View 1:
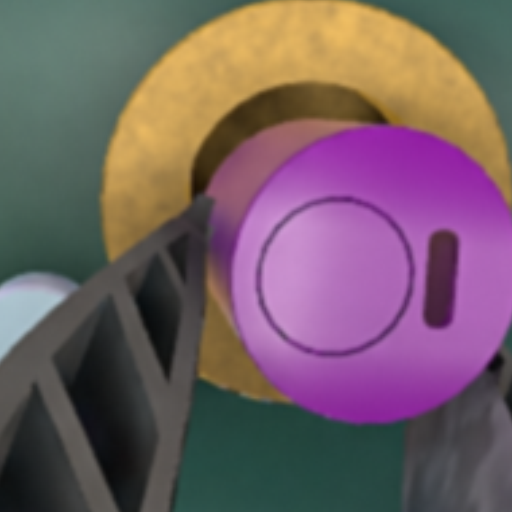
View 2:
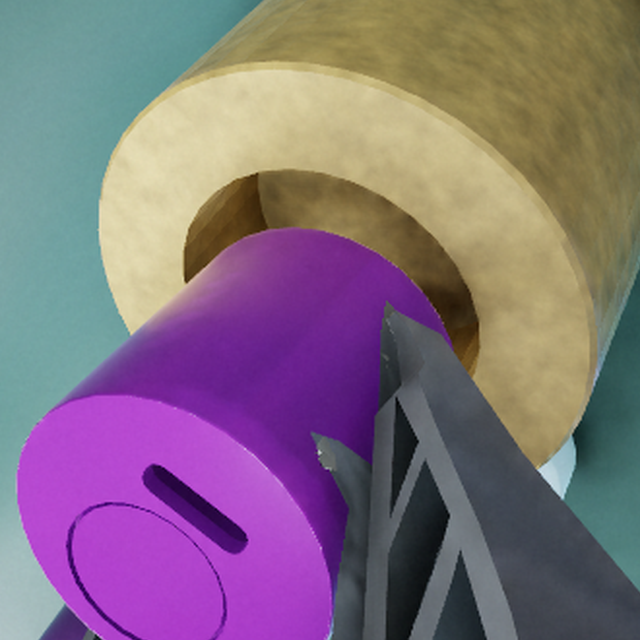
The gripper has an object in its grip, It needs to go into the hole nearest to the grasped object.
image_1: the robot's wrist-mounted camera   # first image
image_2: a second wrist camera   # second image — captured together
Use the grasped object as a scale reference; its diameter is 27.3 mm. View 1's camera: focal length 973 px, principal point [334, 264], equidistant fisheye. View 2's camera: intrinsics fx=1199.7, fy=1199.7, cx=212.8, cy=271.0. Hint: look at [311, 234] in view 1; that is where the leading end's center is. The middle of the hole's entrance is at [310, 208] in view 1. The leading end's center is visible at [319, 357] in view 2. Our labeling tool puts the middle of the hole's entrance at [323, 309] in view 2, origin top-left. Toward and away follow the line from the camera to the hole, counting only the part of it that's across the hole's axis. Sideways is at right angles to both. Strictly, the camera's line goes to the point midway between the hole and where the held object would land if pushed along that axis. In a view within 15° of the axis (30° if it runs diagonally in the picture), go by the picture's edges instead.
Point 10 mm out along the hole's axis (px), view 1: [317, 222]
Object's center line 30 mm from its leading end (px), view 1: [382, 278]
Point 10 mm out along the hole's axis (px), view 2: [280, 371]
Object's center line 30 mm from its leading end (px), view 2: [164, 550]
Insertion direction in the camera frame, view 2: [0.46, -0.55, 0.70]
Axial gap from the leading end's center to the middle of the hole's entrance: 5.6 mm
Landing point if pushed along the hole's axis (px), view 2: [341, 324]
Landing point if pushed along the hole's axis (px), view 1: [307, 226]
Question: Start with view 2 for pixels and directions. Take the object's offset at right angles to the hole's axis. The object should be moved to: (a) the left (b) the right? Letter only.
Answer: a
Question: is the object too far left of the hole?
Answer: no
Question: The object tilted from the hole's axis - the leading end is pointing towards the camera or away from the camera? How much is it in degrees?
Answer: Away, 8 deg
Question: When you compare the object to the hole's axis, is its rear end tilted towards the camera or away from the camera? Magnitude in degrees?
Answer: Towards, 8 deg
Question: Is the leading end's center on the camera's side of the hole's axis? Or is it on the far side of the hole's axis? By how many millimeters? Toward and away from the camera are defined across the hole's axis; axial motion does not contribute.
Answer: Far side, 0.3 mm
